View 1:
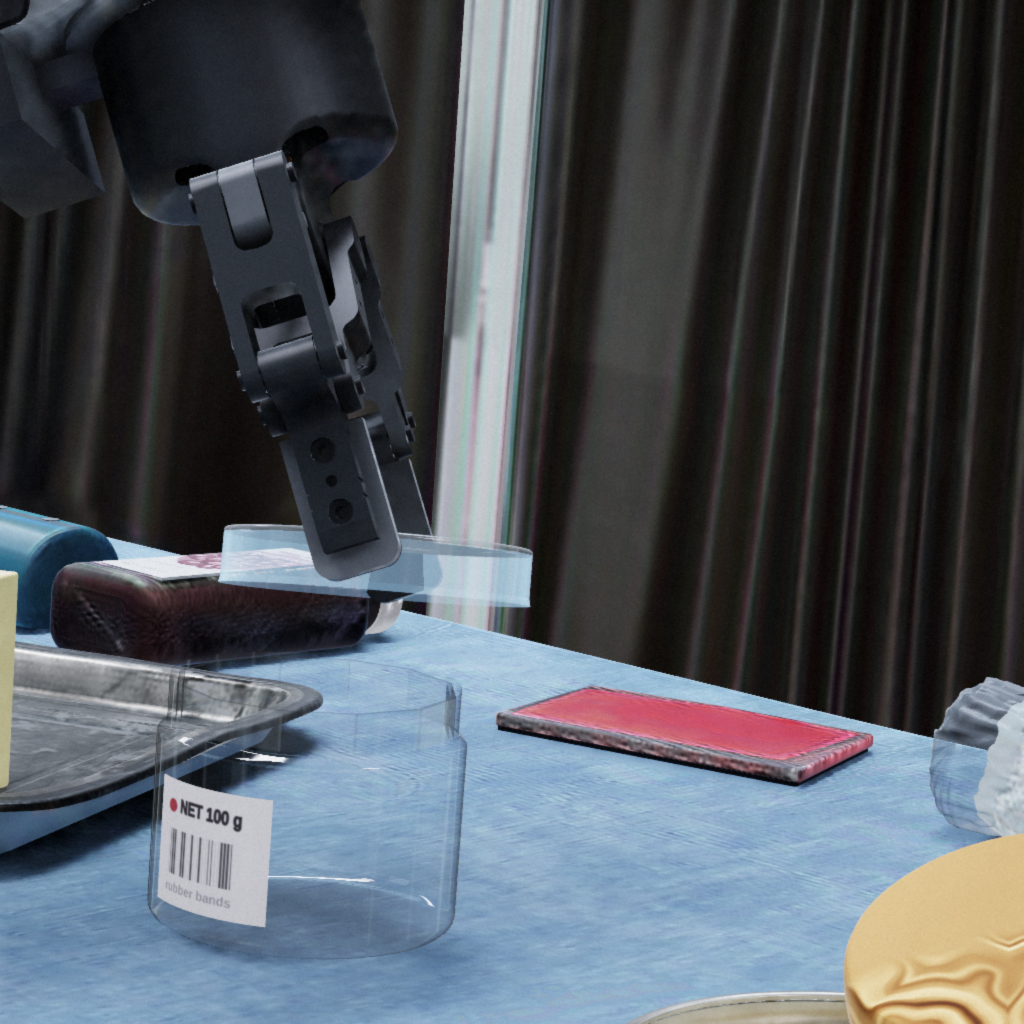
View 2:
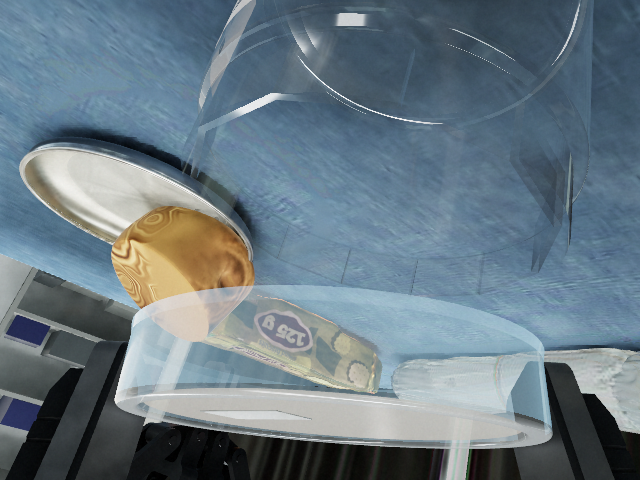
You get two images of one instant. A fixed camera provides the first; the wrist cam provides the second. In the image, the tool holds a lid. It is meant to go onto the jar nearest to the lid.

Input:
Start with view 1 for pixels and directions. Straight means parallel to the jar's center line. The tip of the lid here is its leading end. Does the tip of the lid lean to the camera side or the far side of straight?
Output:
It leans to the camera side, by 11°.
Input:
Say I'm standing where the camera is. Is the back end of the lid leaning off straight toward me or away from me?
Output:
Away
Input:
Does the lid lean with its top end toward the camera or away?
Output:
away
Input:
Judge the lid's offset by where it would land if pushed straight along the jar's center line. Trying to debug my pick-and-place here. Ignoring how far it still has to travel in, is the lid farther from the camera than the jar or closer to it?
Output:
Closer
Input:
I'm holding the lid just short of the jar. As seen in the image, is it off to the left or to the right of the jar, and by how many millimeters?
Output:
To the right, 13.8 mm
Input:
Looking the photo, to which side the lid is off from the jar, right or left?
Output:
Right
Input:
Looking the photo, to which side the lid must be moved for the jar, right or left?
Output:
Left
